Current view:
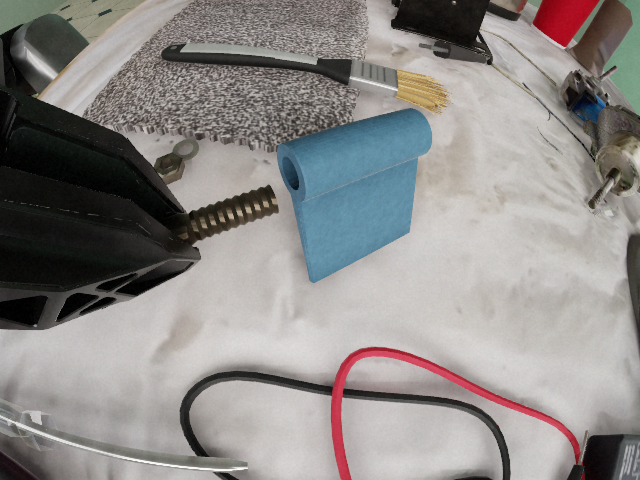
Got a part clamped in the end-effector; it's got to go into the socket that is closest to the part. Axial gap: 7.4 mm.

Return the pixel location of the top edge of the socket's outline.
(283, 156)

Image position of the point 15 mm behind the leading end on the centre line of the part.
(219, 217)

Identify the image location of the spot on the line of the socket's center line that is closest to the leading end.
(265, 182)

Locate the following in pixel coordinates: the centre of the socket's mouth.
(290, 173)

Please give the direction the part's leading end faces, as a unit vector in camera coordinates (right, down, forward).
[0.89, -0.34, 0.30]

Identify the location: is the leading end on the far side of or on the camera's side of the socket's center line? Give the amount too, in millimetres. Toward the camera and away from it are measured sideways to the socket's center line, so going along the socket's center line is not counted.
0.6 mm to the camera's side

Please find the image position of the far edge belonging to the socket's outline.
(285, 175)

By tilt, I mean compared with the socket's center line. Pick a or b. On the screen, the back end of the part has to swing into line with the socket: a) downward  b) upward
a

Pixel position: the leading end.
(272, 199)

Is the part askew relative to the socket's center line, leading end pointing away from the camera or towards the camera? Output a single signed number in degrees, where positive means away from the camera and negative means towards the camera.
-3

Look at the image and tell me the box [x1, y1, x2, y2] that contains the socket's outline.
[282, 156, 299, 190]

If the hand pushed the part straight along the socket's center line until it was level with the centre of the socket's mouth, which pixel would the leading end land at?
(297, 189)

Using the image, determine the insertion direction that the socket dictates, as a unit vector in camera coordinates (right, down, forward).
[0.85, -0.40, 0.34]

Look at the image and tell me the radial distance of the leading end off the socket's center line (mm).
4.9

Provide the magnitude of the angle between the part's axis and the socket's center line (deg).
4
